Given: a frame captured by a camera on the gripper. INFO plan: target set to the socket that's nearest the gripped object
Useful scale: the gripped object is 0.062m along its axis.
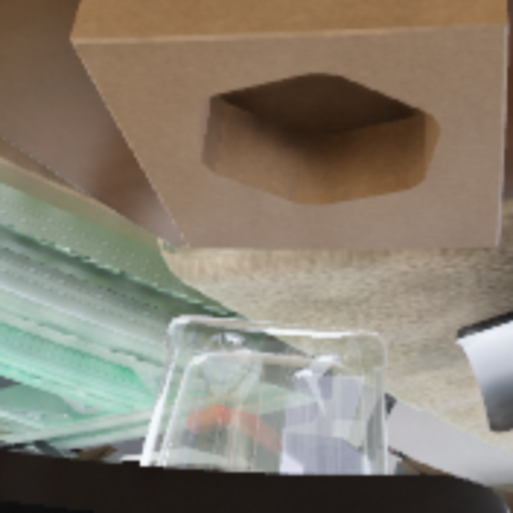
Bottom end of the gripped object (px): (278, 325)
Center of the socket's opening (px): (316, 146)
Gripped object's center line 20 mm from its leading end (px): (267, 442)
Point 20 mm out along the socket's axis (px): (307, 248)
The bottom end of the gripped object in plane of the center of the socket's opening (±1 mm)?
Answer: No
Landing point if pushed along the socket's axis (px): (295, 157)
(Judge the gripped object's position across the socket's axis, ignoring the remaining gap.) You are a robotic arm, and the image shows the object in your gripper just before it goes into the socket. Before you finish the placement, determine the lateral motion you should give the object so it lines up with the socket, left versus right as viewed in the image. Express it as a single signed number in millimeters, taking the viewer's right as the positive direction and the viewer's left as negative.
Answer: +3.5 mm
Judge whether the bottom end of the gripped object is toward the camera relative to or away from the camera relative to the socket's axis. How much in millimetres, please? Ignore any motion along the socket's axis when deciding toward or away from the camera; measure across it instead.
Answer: Away, 4.4 mm
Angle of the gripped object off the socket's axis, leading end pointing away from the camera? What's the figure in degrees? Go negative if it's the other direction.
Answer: -21.6
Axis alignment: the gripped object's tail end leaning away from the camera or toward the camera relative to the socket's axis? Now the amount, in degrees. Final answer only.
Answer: Away, 21.6°
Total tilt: 21.6°
